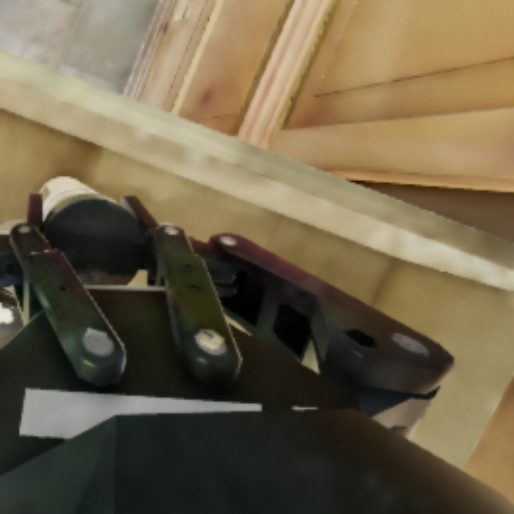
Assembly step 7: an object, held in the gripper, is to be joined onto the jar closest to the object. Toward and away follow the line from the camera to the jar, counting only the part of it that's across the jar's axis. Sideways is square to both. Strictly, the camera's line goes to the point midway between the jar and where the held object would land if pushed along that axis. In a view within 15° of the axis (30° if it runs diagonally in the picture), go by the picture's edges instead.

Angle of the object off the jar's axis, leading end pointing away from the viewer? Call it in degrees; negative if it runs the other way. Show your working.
Leading end at (86, 240)
10 mm back along its center line: (91, 248)
If it were straight, that would be at (90, 246)
The difference has a component of 1.8 px away from the viewer
At about 2.29 px/mm, that's 1.8 / 2.29 = 0.8 mm
Its tail end leans asin(0.8 / 10) = 5° that way, so its leading end points toward the viewer
Answer: -5

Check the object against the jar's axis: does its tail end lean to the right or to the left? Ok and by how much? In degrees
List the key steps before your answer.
Leading end at (86, 240)
10 mm back along its center line: (91, 248)
If it were straight, that would be at (90, 246)
The difference has a component of 0.0 px to the left
At about 2.33 px/mm, that's 0.0 / 2.33 = 0.0 mm
Its tail end leans asin(0.0 / 10) = 0° that way
Answer: 0 deg
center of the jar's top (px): (80, 229)
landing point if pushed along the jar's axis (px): (79, 228)
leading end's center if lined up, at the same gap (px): (87, 240)
